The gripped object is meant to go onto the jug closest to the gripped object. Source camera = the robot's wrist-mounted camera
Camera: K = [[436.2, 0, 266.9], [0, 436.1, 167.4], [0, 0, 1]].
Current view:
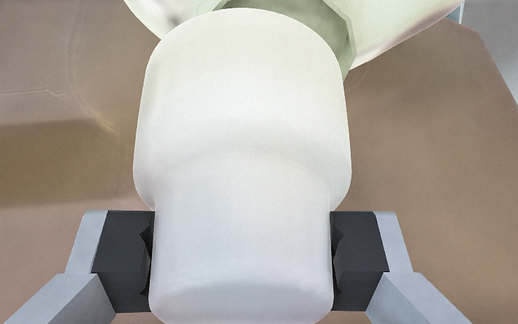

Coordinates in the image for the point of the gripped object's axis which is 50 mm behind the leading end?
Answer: (242,240)
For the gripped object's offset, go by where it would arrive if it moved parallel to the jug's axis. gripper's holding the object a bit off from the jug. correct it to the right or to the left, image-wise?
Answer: to the right
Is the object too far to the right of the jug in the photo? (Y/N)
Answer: N
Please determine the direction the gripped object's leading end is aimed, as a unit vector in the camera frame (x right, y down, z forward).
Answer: [-0.02, -0.81, 0.59]
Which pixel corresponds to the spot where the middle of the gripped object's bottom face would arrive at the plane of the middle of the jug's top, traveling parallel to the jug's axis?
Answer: (243,67)
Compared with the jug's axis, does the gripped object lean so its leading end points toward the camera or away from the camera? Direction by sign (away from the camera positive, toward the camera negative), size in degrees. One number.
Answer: 0
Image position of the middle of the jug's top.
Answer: (274,59)
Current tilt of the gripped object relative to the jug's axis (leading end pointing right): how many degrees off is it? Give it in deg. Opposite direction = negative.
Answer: 2
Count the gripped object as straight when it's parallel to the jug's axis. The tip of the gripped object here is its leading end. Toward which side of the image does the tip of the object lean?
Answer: Right
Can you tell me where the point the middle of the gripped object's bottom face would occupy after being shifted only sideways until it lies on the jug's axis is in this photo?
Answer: (276,82)
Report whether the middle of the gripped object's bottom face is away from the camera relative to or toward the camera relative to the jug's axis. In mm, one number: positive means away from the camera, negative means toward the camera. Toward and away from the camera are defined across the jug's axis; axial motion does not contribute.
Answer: 2.2
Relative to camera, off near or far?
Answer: Far
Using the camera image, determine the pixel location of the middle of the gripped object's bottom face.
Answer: (244,89)
